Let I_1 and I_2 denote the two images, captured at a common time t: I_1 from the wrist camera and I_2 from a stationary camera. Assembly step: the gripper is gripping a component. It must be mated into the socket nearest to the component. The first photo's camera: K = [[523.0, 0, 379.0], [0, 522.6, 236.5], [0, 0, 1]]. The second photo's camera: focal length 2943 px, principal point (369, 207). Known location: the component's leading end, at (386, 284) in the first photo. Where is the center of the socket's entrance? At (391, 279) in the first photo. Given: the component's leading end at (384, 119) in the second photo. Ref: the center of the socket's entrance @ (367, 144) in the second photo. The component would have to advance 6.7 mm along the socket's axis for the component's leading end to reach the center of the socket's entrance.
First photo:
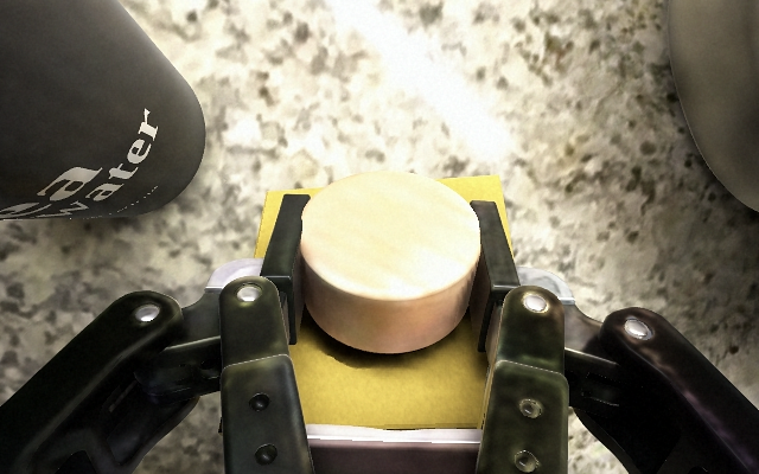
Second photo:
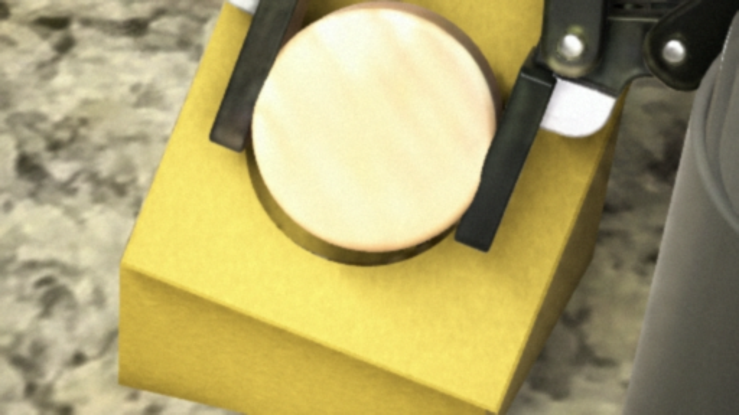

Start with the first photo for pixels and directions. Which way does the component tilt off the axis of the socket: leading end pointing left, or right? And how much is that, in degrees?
left, 10°

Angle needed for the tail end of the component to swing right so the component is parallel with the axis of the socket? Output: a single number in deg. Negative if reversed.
-10

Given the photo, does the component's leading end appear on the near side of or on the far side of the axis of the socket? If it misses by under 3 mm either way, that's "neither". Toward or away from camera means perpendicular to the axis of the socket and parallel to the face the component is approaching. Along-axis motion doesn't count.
near side

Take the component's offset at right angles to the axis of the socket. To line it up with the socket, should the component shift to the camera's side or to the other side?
the other side

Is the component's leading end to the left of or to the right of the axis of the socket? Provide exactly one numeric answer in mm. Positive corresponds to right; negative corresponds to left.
-1.6

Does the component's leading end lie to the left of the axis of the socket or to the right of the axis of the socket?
left

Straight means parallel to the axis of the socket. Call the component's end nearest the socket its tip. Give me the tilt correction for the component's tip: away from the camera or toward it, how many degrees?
Away from the camera, 7°

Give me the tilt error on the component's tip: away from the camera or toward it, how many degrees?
Toward the camera, 7°

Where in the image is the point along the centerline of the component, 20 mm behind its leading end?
(389, 232)

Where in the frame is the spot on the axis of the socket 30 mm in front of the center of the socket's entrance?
(378, 214)

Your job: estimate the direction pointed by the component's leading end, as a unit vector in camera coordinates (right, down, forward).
[-0.03, 0.72, 0.69]

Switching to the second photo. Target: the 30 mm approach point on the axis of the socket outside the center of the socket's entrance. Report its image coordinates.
(381, 148)

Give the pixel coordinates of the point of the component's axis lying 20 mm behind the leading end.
(374, 129)

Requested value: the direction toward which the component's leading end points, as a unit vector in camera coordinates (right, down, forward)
[0.10, -0.13, 0.99]

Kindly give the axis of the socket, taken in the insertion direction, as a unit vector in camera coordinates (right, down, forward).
[-0.09, -0.05, 0.99]

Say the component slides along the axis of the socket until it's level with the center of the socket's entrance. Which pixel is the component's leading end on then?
(381, 118)

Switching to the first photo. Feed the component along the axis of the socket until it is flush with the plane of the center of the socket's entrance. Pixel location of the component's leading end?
(388, 296)

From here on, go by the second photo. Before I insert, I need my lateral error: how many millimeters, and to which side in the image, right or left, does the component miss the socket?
2.8 mm, right

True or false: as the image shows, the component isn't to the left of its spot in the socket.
True
